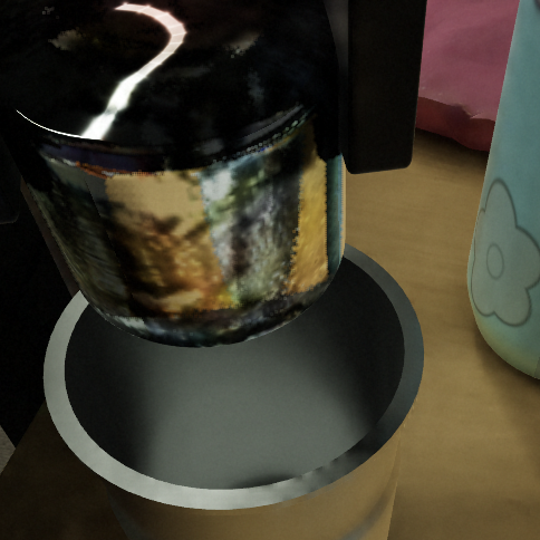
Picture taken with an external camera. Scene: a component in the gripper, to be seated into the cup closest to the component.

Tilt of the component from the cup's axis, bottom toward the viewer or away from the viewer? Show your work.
If it were straight, the component would be seen about 50° from end-on
It's seen about 44° from end-on
Its top leans 50 - 44 = 6° toward the viewer, so its bottom points away from the viewer
Answer: away
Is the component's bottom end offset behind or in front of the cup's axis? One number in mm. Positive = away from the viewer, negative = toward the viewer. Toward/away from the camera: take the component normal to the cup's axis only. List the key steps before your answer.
Bottom at (210, 238), cup at (237, 346)
Gap along the axis ≈ 16.9 mm
Pushed straight in, it lands at (225, 322)
Its miss has a component of 25.1 px away from the viewer
Scale that way ≈ 4.73 px/mm
Offset = 25.1 / 4.73 = 5.3 mm
Answer: +5.3
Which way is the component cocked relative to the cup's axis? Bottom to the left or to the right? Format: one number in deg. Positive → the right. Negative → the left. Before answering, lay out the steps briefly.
Bottom at (210, 238)
30 mm back along its center line: (158, 29)
If it were straight, that would be at (168, 11)
The difference has a component of 12.4 px to the left
At about 9.86 px/mm, that's 12.4 / 9.86 = 1.3 mm
Its top leans asin(1.3 / 30) = 2° that way, so its bottom points to the right
Answer: +2
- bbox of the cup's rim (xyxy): [65, 235, 404, 491]
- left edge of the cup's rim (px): (64, 373)
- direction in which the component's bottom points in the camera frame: [-0.01, 0.48, 0.88]
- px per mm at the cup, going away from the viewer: 4.9
